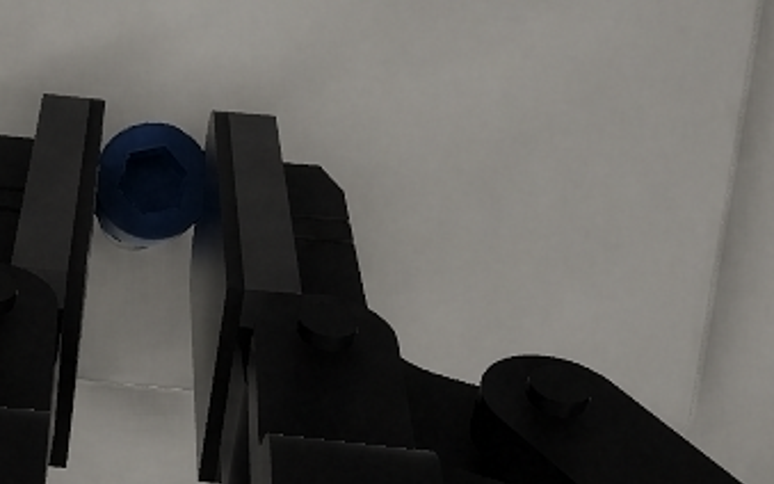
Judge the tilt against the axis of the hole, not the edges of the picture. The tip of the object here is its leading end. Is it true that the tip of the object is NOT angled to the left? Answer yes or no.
no
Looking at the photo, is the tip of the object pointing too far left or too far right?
It's pointing too far left.
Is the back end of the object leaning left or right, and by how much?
Right, 4°
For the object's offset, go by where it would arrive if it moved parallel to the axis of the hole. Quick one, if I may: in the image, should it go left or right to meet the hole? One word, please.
right
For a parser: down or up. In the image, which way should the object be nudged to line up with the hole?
down
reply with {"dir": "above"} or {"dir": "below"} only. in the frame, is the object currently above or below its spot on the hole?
{"dir": "above"}
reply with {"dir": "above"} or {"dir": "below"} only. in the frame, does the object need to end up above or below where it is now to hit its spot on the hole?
{"dir": "below"}
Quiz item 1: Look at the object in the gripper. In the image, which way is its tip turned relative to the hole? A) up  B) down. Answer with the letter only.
B
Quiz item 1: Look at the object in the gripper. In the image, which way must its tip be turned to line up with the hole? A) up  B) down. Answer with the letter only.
A
